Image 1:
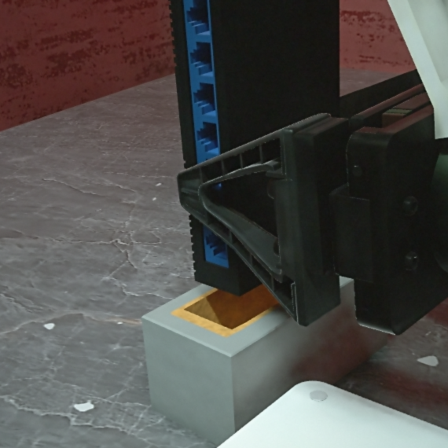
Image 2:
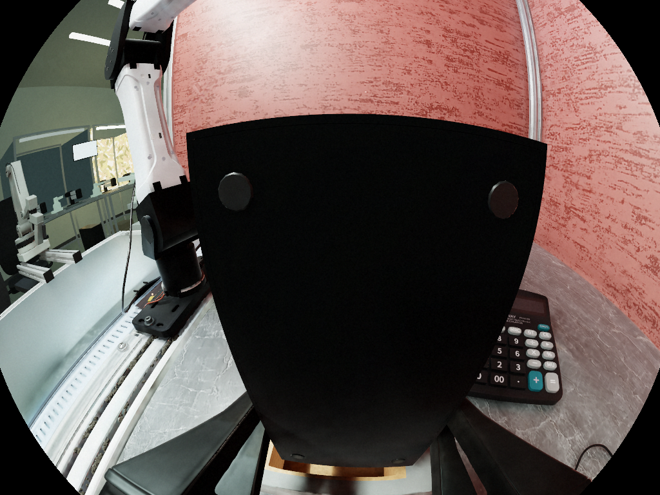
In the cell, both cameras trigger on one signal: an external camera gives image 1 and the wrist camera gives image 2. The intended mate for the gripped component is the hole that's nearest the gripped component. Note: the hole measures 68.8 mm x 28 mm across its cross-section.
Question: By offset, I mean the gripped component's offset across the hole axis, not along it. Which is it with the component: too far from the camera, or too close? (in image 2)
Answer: Too far from the camera, 2 mm.
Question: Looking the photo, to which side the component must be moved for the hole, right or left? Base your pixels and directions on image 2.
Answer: Left
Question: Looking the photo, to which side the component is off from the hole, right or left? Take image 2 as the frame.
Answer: Right
